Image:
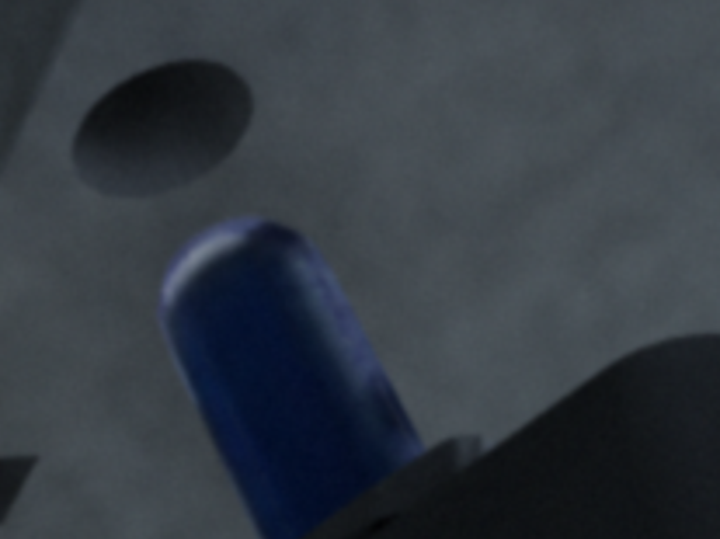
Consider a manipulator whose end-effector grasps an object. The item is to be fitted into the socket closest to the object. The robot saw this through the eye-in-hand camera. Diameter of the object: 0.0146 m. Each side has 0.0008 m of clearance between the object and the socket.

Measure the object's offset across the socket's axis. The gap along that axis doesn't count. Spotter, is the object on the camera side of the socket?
No

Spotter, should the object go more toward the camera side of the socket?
Yes
